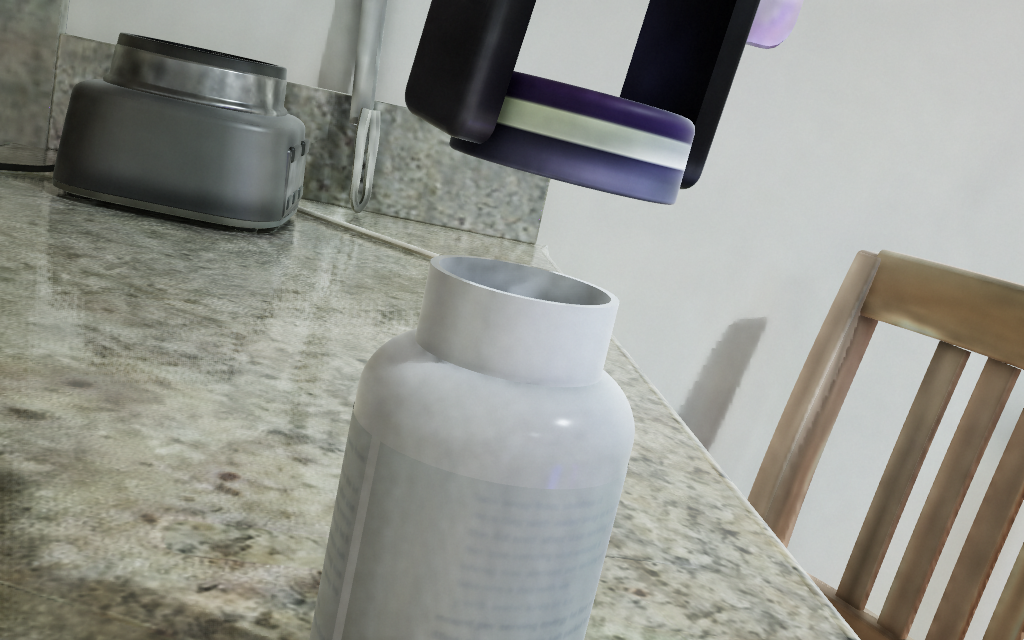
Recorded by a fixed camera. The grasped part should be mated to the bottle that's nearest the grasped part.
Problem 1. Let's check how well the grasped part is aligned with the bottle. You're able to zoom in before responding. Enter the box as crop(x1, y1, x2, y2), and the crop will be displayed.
crop(300, 0, 720, 420)
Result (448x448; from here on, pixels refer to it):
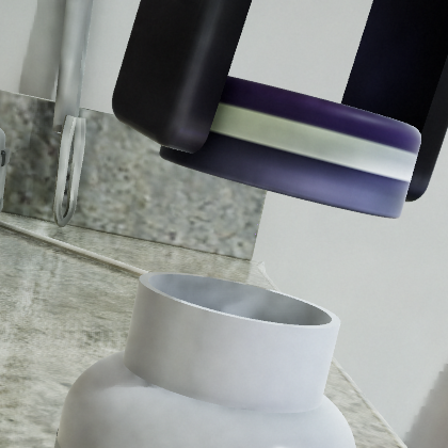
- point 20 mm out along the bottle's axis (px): [266, 179]
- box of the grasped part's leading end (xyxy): [158, 156, 399, 219]
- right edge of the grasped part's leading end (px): [399, 218]
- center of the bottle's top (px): [240, 298]
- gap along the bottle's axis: 19.2 mm

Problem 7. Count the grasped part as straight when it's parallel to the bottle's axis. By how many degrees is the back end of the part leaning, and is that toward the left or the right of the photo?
2°, toward the right.
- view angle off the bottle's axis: 80 degrees

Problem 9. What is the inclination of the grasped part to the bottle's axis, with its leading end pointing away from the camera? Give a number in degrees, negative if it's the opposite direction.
-1
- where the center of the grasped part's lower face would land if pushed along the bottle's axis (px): [253, 301]
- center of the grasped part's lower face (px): [279, 187]
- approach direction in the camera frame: [-0.21, 0.95, 0.21]

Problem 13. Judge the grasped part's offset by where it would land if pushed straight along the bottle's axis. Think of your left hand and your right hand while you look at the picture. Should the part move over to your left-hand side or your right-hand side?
It should move over to the left-hand side.
